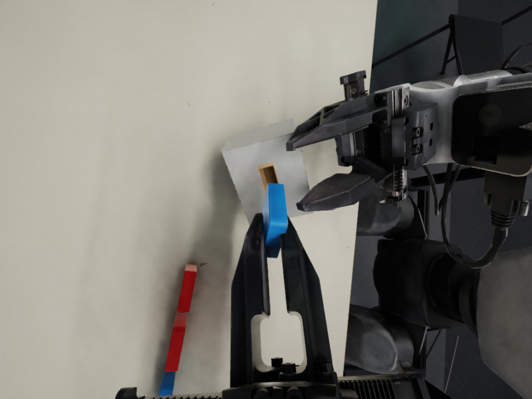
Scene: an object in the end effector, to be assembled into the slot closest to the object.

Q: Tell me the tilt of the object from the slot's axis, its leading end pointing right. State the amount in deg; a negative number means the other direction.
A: -1.0
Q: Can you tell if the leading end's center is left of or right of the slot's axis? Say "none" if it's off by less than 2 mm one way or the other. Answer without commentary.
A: none
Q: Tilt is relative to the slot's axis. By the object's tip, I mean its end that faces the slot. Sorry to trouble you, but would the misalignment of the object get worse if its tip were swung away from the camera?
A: No
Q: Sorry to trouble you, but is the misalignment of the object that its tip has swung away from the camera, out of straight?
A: No
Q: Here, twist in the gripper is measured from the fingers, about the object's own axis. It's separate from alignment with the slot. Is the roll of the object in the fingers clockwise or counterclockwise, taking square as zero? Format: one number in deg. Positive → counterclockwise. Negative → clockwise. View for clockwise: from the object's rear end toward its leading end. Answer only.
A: -14.1
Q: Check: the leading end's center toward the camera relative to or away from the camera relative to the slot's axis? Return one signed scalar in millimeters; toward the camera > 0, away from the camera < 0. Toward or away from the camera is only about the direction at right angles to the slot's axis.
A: 2.2
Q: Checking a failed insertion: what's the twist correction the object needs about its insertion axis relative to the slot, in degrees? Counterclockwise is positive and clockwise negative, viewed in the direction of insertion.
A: 23.2°
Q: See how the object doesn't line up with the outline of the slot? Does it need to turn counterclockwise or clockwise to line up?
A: counterclockwise
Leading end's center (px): (271, 201)
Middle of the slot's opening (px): (271, 187)
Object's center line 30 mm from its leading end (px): (273, 240)
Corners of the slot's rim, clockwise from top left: (259, 169), (273, 165), (283, 204), (270, 207)
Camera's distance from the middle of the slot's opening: 16.1 cm
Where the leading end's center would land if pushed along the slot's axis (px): (271, 184)
